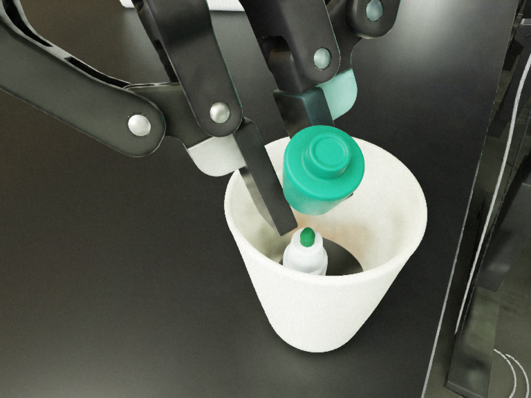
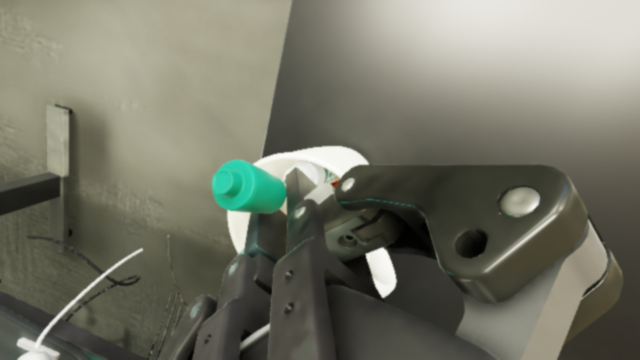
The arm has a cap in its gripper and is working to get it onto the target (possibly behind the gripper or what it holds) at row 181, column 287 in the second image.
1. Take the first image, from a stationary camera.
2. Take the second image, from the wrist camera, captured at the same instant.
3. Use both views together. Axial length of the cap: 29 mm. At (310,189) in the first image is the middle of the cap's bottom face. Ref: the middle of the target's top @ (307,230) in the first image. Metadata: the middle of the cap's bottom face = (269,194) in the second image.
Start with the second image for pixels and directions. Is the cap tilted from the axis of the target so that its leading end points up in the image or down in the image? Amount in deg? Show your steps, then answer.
Leading end at (269,194)
20 mm back along its center line: (237,185)
If it were straight, that would be at (247,210)
The difference has a component of 22.7 px up in the image
At about 2.68 px/mm, that's 22.7 / 2.68 = 8.5 mm
Its rear end leans asin(8.5 / 20) = 25° that way, so its leading end points down in the image
Answer: down, 25 degrees
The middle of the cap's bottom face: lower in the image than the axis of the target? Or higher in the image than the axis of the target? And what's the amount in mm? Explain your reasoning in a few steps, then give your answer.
Leading end at (269,194), target at (287,181)
Gap along the axis ≈ 19.7 mm
Pushed straight on, it lands at (286,182)
Its miss has a component of 0.9 px down in the image
Scale that way ≈ 2.05 px/mm
Offset = 0.9 / 2.05 = 0.4 mm
Answer: lower, 0.4 mm
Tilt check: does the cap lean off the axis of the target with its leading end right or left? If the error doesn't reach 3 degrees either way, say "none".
right
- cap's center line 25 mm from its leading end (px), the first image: (328,159)
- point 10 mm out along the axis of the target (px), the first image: (308,211)
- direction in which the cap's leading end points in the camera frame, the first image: [-0.04, 0.24, 0.97]
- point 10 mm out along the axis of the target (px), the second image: (279,187)
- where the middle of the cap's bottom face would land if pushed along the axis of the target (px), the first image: (309,229)
